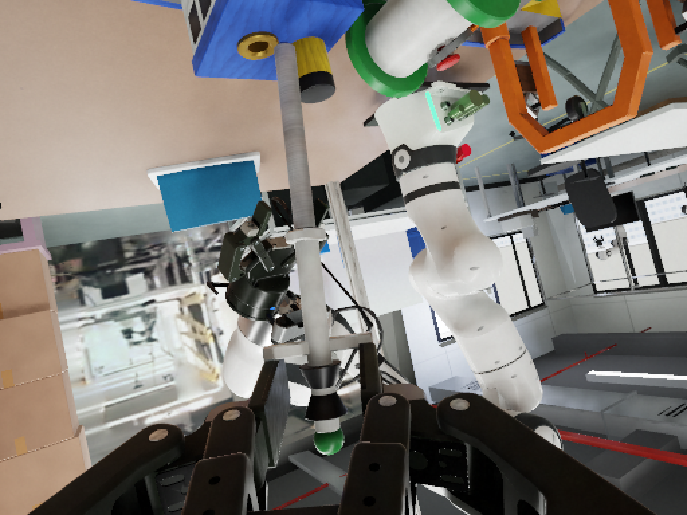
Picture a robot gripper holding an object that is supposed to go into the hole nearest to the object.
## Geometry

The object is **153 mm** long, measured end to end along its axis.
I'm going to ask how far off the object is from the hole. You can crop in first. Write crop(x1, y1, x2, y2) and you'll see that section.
crop(220, 0, 370, 150)
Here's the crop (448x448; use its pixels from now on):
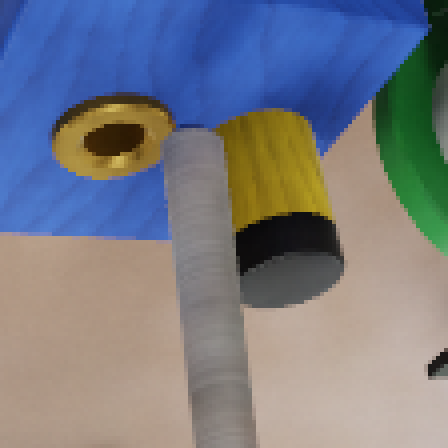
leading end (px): [190, 132]
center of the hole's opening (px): [116, 145]
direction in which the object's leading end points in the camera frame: [-0.12, -0.99, 0.06]
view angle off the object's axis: 60°
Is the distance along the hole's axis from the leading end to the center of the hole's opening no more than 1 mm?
no
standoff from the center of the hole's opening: 5.9 mm
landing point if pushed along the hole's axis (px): [179, 88]
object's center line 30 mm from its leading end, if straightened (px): [244, 355]
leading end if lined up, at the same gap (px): [126, 186]
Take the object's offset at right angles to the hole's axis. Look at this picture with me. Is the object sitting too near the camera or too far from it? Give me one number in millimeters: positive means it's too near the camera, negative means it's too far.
+9.6 mm
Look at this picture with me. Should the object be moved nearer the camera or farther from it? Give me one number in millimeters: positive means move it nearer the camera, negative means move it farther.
-9.6 mm
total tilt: 7°
